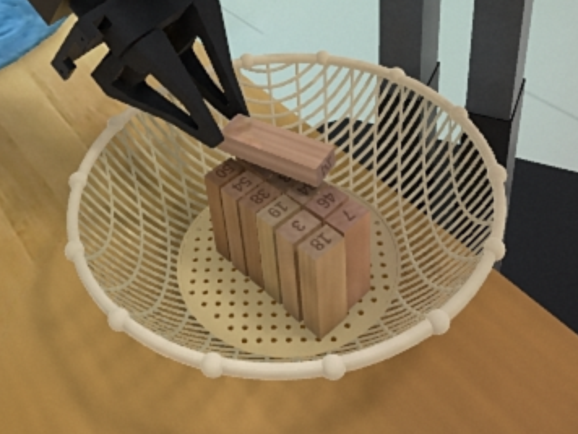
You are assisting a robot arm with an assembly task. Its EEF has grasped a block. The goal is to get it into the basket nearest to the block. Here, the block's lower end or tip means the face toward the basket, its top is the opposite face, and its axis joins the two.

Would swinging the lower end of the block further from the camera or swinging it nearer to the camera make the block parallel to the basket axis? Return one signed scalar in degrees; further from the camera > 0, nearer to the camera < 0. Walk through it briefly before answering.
Lower end at [276, 157]
10 mm back along its center line: [275, 144]
If it were straight, that would be at [275, 144]
The difference has a component of 0.1 px further from the camera
At about 1.17 px/mm, that's 0.1 / 1.17 = 0.1 mm
Its top leans asin(0.1 / 10) = 1° that way, so its lower end points nearer to the camera
=> 1
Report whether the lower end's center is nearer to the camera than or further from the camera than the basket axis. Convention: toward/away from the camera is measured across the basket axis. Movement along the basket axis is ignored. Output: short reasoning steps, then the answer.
Lower end at [276, 157], basket at [279, 174]
Gap along the axis ≈ 3.0 mm
Pushed straight in, it lands at [277, 161]
Its miss has a component of 13.1 px further from the camera
Scale that way ≈ 1.2 px/mm
Offset = 13.1 / 1.2 = 10.9 mm
=> further
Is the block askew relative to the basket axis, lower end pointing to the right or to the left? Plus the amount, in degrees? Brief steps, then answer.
Lower end at [276, 157]
10 mm back along its center line: [275, 144]
If it were straight, that would be at [275, 144]
The difference has a component of 0.3 px to the left
At about 1.73 px/mm, that's 0.3 / 1.73 = 0.2 mm
Its top leans asin(0.2 / 10) = 1° that way, so its lower end points to the right
=> right, 1°
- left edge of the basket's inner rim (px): [76, 191]
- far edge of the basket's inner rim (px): [268, 56]
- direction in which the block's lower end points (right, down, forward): [0.12, 0.84, 0.53]
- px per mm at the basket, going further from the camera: 1.2
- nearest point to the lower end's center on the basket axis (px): [279, 170]
